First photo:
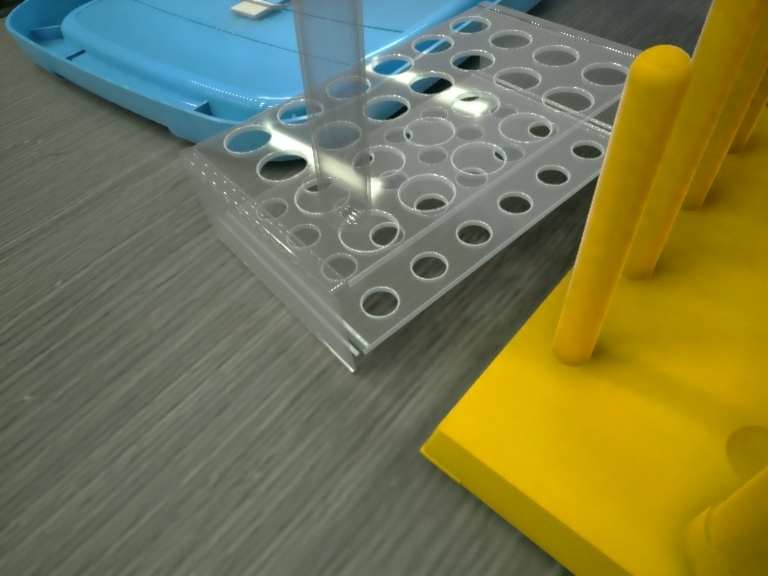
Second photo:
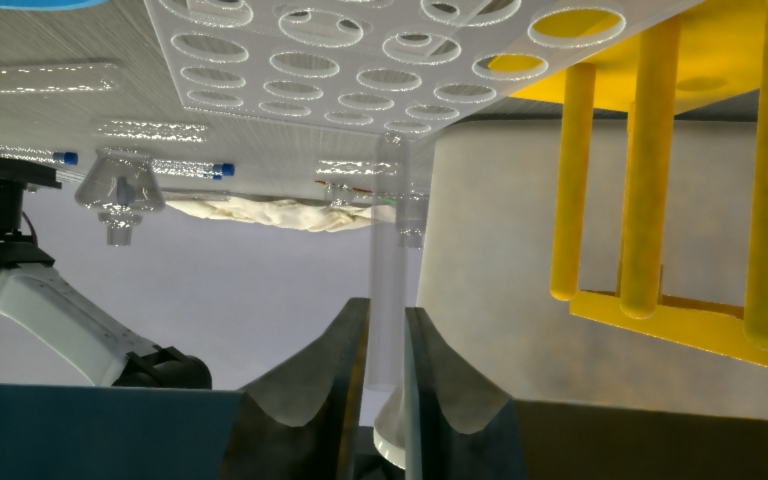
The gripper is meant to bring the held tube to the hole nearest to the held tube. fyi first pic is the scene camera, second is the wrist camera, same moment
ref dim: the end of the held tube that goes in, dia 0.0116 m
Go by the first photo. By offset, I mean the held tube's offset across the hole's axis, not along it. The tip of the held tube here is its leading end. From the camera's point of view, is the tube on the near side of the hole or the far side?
The far side.

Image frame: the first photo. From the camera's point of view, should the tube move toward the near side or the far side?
Toward the near side.

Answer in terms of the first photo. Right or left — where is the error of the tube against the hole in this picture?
Left

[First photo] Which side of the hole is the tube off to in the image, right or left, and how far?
Left, 4.6 mm

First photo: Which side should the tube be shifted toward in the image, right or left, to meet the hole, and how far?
Right, 4.6 mm

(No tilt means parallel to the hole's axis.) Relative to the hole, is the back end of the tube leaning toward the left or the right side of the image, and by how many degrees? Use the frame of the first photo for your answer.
Toward the right side, 4 degrees

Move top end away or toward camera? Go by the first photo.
toward

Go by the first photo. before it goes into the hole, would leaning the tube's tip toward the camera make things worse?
yes

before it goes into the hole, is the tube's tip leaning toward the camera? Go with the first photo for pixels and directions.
yes
